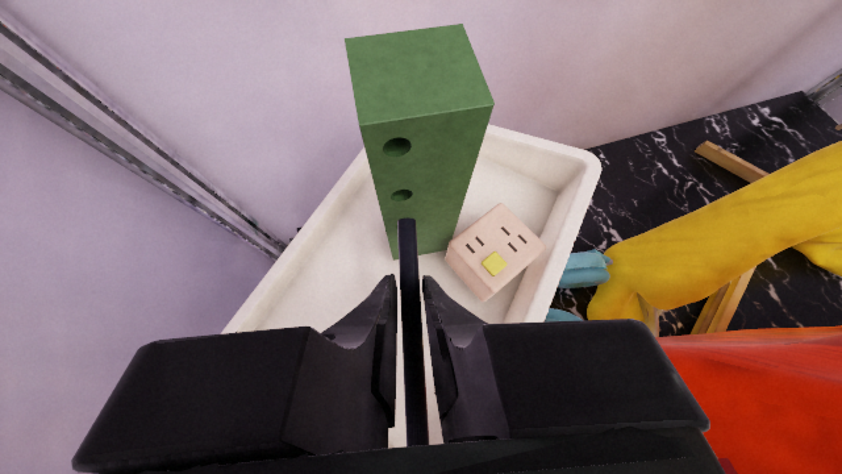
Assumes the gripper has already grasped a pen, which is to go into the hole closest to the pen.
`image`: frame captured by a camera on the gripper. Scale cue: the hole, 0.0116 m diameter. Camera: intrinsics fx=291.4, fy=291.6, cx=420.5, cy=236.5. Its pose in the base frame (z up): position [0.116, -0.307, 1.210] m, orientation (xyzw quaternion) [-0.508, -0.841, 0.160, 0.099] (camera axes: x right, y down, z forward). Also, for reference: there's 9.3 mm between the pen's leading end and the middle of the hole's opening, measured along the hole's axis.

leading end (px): (406,221)
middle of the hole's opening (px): (401,195)
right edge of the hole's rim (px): (412,193)
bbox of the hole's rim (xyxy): [390, 189, 412, 201]
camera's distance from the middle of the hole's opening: 15.1 cm
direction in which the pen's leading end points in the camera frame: [-0.06, -0.96, 0.29]
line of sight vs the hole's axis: 60°
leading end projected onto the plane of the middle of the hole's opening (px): (403,205)
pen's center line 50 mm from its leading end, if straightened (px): (426,314)
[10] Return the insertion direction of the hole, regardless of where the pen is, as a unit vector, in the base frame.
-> [-0.77, -0.64, 0.00]
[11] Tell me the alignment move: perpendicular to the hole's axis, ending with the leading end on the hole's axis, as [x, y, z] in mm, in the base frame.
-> [0.2, -0.2, 11.5]
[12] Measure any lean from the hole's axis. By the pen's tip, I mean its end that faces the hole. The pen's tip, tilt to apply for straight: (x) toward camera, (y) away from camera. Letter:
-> y
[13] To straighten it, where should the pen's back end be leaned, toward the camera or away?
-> It should be leaned toward the camera.
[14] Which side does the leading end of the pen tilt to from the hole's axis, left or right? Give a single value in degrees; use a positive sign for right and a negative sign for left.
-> 9
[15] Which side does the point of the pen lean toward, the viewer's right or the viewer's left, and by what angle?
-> The viewer's right, 9°
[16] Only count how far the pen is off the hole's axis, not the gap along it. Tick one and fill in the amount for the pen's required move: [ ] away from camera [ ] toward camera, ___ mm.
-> Toward camera, 11.5 mm
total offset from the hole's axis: 11.5 mm
